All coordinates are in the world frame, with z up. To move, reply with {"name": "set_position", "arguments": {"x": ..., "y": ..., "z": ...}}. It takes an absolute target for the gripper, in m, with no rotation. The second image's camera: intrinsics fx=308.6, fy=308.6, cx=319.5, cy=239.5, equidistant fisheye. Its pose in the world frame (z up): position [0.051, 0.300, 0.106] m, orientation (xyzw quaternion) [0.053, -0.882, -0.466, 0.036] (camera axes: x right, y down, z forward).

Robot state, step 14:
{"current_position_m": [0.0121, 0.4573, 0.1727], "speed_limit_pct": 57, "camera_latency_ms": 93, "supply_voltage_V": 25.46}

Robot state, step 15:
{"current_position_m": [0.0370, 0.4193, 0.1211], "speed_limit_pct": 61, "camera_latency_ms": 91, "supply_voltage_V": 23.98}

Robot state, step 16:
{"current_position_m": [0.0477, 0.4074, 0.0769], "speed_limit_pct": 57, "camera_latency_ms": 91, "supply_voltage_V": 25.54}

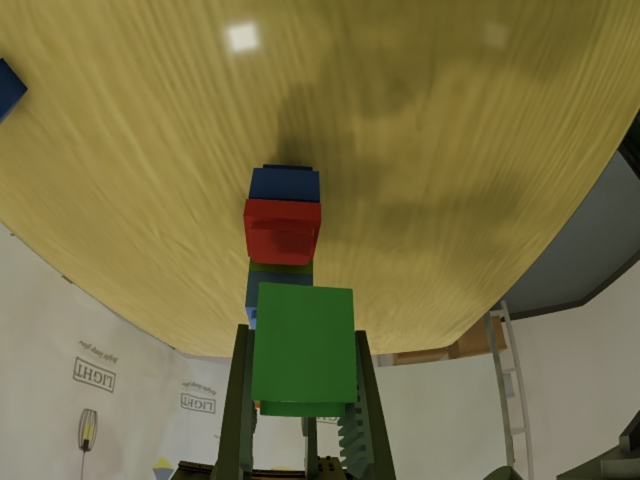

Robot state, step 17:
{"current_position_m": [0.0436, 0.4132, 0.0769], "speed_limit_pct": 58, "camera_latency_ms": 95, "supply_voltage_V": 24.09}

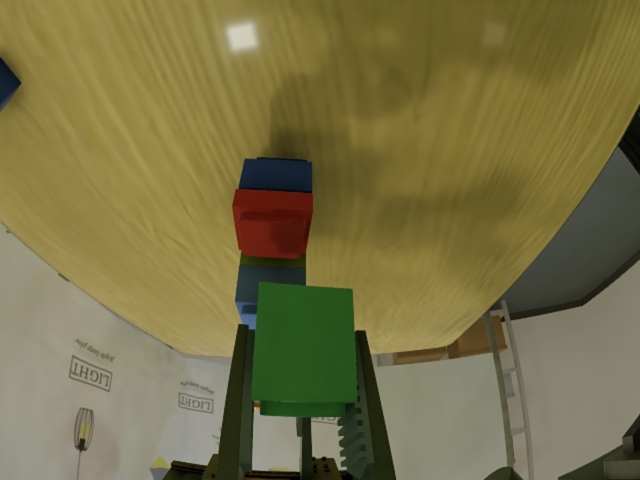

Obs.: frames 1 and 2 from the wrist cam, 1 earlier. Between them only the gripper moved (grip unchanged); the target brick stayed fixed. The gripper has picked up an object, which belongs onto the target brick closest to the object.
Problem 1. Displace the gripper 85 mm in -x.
{"name": "set_position", "arguments": {"x": -0.0414, "y": 0.4132, "z": 0.0769}}
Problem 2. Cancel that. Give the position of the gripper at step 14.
[0.0121, 0.4573, 0.1727]
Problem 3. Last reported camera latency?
95 ms
